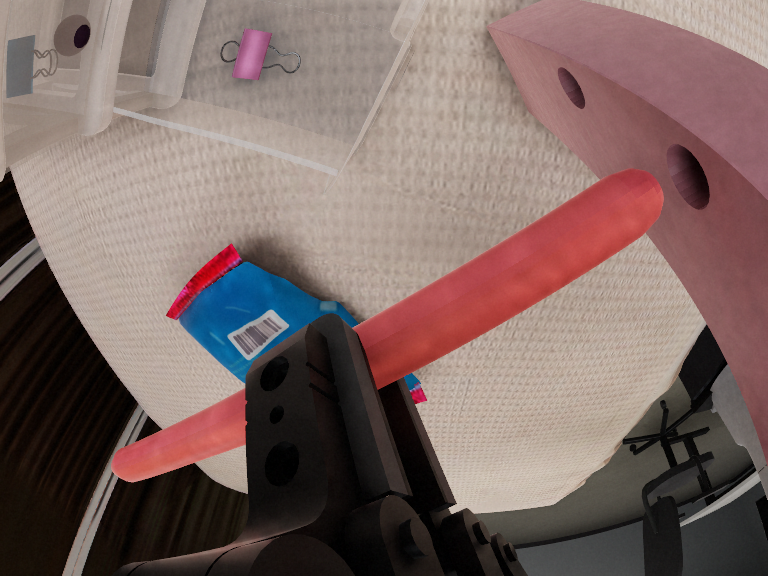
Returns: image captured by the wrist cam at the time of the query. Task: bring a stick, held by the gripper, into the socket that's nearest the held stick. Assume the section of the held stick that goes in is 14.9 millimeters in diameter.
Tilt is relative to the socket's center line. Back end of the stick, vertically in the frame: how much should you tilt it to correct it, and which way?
3°, up
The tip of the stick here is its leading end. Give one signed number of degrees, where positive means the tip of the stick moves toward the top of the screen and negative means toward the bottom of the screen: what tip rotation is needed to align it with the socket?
-3
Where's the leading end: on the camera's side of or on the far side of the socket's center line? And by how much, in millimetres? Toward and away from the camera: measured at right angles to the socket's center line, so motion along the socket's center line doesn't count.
Far side, 3 mm
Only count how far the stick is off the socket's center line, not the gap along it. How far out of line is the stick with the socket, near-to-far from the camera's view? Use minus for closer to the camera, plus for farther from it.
+3 mm
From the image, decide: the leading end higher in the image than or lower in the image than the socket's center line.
Higher
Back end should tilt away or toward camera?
away
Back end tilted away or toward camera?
toward
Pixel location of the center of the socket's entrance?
(687, 177)
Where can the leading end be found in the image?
(649, 189)
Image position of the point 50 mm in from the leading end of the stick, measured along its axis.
(462, 302)
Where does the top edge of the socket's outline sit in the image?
(670, 145)
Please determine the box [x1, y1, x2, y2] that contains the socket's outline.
[666, 143, 709, 209]
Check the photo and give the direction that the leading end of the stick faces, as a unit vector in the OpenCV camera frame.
[0.85, -0.49, -0.20]
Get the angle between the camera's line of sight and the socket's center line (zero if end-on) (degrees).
59°
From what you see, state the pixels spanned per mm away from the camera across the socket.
2.1
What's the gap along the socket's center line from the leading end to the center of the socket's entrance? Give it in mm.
10 mm
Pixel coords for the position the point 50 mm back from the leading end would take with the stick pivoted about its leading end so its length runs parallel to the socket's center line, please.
(460, 287)
